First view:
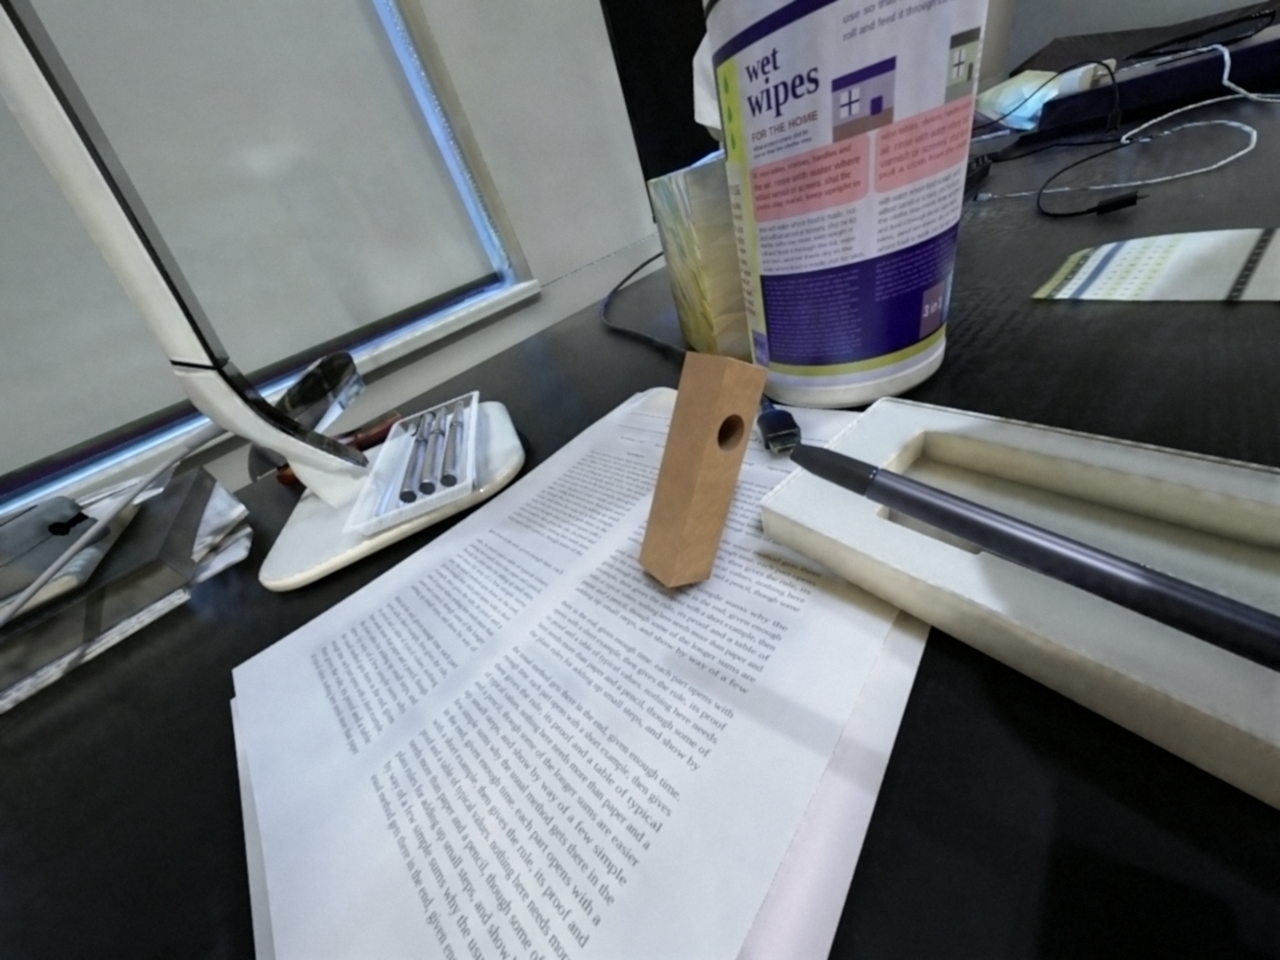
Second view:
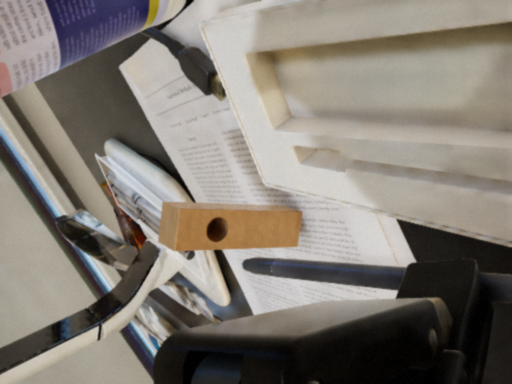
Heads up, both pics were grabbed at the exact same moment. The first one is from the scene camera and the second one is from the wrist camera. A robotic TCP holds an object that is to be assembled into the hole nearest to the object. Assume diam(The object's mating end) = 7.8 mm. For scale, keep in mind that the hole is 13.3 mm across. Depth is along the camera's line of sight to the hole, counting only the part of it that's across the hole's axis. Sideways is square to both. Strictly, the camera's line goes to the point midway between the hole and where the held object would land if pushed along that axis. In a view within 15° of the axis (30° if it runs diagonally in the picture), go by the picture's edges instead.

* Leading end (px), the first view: (791, 450)
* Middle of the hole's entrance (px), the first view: (731, 433)
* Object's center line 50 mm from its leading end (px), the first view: (1015, 539)
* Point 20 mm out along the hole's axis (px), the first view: (780, 449)
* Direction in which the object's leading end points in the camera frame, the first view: [-0.72, -0.41, 0.56]
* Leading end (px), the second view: (244, 264)
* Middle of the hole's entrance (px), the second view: (217, 229)
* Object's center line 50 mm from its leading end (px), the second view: (328, 272)
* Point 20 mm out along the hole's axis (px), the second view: (239, 239)
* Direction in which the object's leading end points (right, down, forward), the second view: [-0.68, 0.05, 0.73]
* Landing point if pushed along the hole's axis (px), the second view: (212, 248)
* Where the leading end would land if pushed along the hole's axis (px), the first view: (713, 425)
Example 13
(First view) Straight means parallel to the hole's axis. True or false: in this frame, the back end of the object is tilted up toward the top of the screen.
False
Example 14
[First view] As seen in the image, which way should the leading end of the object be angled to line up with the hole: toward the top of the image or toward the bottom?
bottom
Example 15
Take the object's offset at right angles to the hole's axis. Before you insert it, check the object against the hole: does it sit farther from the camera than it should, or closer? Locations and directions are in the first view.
Closer
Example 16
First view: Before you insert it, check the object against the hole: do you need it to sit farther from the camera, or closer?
Farther
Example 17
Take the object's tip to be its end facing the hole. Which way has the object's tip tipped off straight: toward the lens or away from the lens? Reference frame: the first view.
Toward the lens, by 13°.
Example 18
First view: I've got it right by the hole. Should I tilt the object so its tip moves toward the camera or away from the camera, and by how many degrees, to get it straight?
Tip away from the camera, 13°
